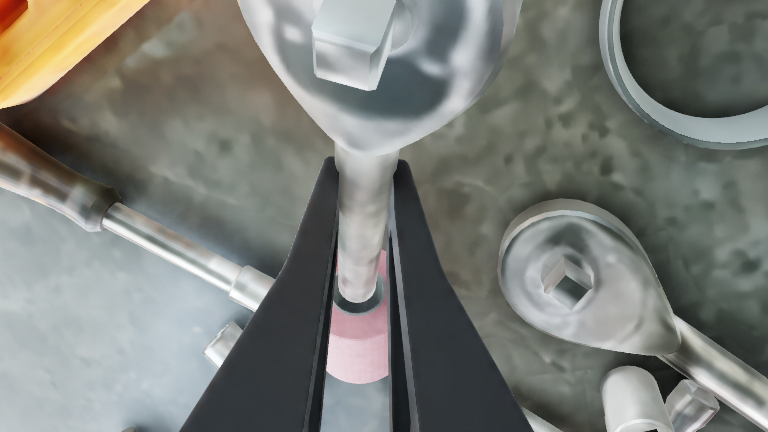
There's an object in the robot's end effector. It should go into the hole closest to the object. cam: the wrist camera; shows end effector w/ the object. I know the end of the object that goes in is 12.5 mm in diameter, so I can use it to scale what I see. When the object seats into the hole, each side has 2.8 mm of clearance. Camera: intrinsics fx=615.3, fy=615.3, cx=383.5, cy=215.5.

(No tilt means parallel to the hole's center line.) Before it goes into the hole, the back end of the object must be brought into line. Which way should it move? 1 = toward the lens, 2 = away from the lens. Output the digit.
2

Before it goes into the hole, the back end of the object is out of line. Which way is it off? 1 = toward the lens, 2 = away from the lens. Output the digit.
1

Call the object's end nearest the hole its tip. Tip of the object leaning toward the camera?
No

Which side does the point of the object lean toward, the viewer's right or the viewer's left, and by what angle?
The viewer's left, 2.8°

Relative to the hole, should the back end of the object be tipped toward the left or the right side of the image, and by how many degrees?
Toward the left side, 2.8 degrees

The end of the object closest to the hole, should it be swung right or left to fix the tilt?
It should be swung right.
